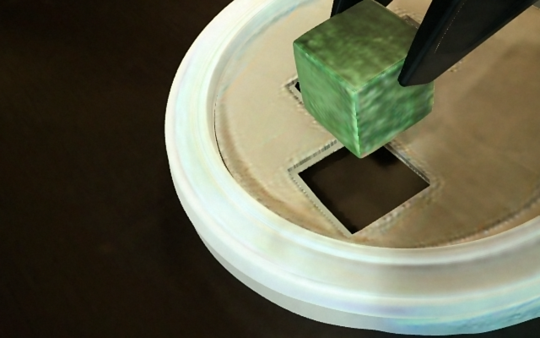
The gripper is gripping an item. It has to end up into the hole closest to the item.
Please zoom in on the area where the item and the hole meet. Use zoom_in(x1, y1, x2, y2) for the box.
zoom_in(250, 0, 540, 290)
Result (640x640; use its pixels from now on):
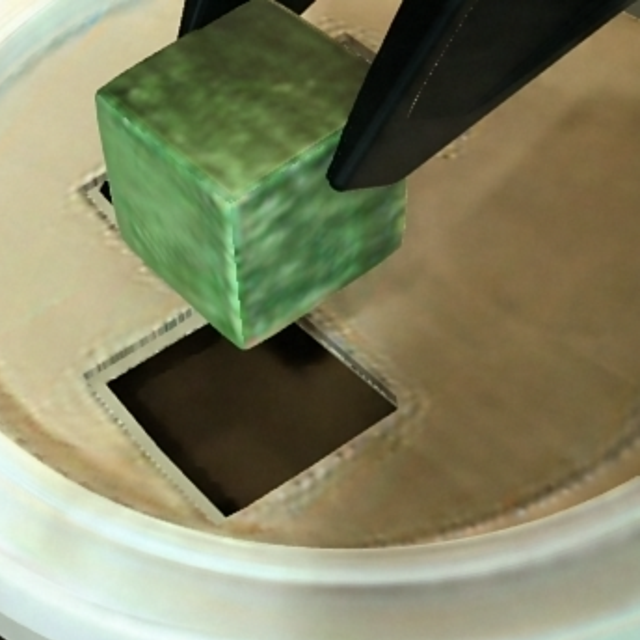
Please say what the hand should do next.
Move the item 5.6 mm left and 8.6 mm towards the camera. Then push it straight in.
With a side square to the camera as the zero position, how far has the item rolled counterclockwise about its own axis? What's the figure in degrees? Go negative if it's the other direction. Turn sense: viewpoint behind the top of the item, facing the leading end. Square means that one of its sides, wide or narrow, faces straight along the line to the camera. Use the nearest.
+36
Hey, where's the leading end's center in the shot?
(258, 245)
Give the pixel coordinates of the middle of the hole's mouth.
(236, 390)
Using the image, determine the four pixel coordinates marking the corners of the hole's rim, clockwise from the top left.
(77, 378), (251, 269), (406, 404), (218, 530)
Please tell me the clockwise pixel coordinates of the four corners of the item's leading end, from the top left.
(116, 241), (271, 144), (408, 249), (244, 359)
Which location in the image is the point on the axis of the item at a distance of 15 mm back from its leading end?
(252, 169)
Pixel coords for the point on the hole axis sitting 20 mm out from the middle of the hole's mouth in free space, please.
(225, 303)
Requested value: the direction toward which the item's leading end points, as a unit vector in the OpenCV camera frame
[0.17, 0.61, 0.77]
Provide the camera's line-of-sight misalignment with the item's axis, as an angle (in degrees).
43
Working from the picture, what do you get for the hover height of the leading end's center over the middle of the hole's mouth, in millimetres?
22.0
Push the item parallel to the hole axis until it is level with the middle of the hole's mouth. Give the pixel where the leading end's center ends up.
(268, 344)
